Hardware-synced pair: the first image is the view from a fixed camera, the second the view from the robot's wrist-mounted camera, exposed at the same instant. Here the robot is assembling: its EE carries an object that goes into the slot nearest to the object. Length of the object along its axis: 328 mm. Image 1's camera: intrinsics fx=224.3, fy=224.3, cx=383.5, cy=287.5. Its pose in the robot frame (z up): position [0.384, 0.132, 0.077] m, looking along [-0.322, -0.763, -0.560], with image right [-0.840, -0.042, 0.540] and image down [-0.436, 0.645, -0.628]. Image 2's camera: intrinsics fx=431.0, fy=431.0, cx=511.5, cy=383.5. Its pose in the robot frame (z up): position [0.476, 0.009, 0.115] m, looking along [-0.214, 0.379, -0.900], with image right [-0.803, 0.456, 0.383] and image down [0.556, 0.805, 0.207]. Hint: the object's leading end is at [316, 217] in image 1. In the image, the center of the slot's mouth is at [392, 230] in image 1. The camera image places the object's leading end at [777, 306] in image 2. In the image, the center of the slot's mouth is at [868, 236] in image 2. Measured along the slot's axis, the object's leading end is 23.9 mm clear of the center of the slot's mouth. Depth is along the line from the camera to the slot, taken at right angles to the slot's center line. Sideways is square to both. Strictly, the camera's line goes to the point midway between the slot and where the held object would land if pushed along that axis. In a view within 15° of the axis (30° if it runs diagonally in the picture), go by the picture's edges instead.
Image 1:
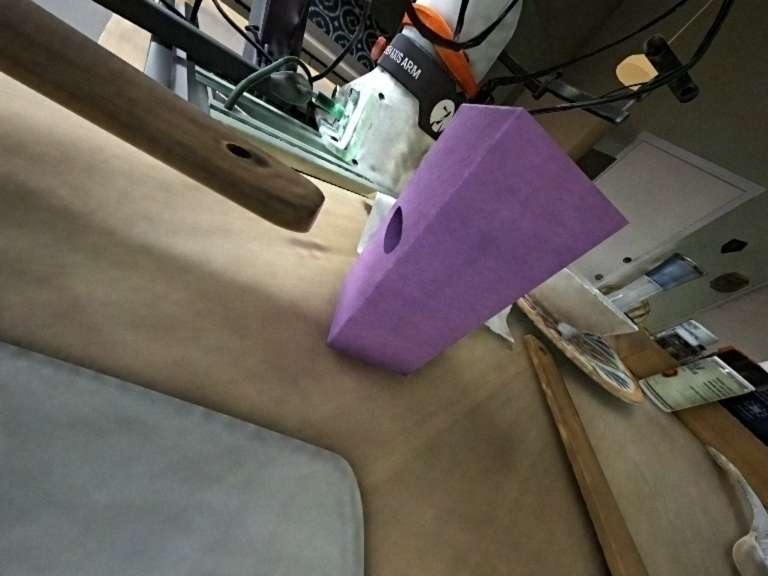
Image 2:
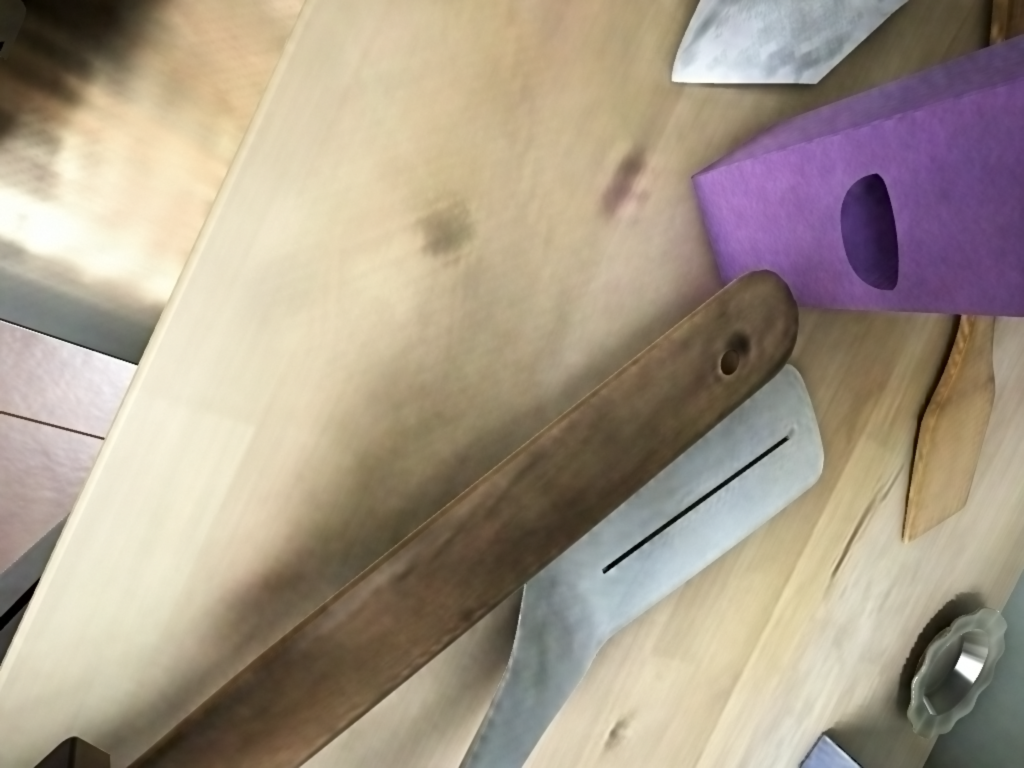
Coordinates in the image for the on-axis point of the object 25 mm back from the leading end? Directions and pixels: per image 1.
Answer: [232, 167]
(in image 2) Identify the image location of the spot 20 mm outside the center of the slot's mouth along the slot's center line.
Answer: [814, 278]
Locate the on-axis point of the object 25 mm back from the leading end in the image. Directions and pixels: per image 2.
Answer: [709, 360]
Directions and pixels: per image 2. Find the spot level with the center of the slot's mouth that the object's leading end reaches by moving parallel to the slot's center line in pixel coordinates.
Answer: [839, 258]
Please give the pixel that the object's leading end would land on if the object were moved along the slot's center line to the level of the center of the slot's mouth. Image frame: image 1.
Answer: [380, 254]
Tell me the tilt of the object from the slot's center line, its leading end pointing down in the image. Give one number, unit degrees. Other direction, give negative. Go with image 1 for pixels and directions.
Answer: +1.2
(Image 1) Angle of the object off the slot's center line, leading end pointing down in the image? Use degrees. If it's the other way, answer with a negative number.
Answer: +1.2
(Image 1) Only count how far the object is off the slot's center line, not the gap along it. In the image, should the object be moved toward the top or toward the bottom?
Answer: Top
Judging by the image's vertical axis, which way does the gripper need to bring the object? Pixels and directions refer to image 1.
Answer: Up
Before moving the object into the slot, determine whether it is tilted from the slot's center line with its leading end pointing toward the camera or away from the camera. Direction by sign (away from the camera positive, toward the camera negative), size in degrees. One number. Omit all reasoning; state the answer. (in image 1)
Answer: +0.5
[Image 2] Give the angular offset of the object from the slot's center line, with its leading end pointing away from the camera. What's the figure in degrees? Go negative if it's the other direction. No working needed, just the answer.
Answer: +1.1
